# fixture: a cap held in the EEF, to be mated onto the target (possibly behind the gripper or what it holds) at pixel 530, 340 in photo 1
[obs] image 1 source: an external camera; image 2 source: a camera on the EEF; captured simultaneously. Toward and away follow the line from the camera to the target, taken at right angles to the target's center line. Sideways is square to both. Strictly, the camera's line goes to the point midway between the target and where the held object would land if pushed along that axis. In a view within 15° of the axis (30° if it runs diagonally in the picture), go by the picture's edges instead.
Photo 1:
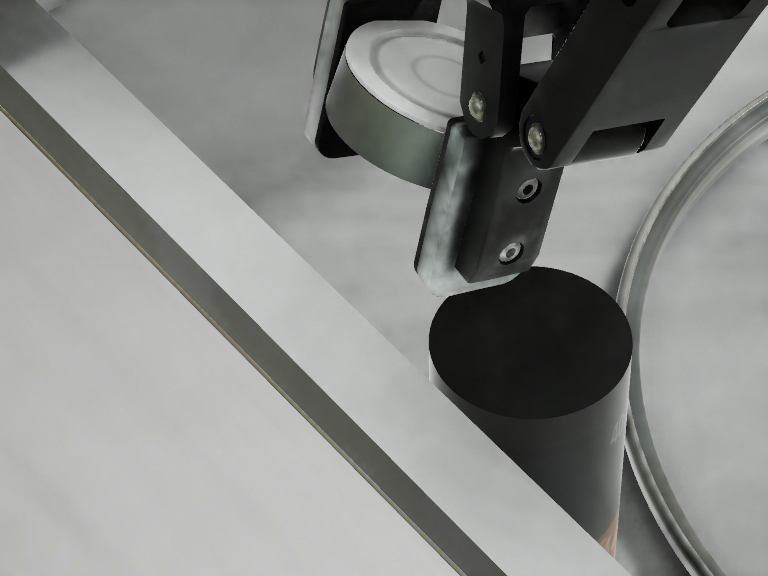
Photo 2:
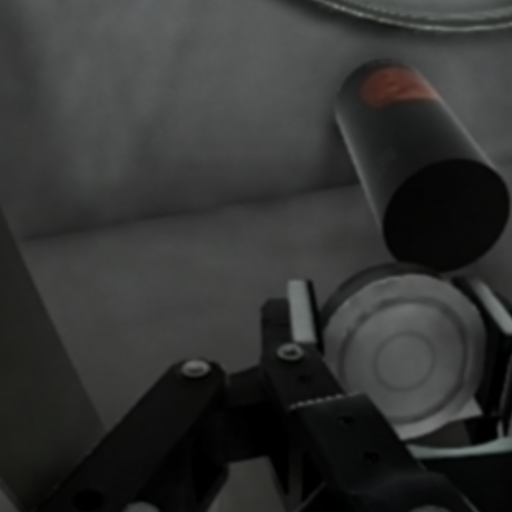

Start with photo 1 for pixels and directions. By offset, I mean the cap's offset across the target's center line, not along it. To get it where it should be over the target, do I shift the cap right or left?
right

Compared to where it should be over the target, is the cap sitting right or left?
left

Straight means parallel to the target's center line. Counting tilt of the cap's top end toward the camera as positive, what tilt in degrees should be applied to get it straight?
14°

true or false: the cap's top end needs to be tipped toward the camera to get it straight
true

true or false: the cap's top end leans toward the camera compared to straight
false

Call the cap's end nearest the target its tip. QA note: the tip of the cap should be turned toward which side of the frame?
Right

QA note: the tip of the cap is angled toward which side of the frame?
Left

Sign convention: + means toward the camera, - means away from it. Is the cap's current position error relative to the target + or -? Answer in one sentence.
The error is -.

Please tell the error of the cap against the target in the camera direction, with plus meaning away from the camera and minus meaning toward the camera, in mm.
+17 mm
